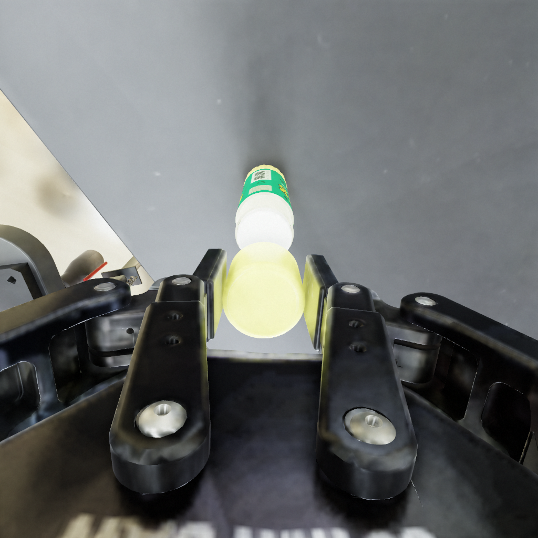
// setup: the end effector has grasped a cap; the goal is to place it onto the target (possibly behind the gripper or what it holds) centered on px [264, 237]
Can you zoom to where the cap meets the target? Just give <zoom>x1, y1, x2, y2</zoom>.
<zoom>190, 170, 350, 330</zoom>
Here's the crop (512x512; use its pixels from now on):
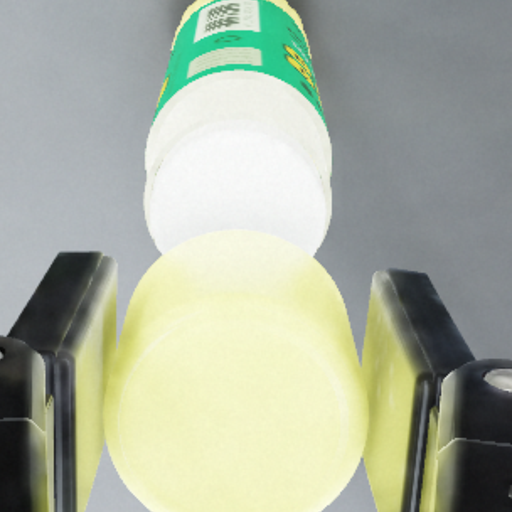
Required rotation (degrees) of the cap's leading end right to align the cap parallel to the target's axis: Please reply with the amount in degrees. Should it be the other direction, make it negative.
0.1
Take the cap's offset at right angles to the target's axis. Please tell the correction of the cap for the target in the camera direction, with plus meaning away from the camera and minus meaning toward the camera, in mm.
-14.1 mm
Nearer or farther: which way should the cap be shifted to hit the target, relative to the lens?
Nearer
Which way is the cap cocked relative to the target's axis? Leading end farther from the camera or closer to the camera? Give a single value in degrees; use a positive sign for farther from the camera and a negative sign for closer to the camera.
6.0
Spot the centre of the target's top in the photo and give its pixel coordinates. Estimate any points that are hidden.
[238, 216]
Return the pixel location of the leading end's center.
[236, 338]
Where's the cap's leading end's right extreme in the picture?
[349, 339]
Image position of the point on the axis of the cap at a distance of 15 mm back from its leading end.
[236, 379]
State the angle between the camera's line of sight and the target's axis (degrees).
20.0
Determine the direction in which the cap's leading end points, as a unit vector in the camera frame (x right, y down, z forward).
[-0.01, -0.33, 0.95]
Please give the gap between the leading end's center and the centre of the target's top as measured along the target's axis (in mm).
9.8
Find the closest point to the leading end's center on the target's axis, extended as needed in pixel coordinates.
[237, 242]
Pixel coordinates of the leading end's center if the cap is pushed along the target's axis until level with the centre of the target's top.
[237, 308]
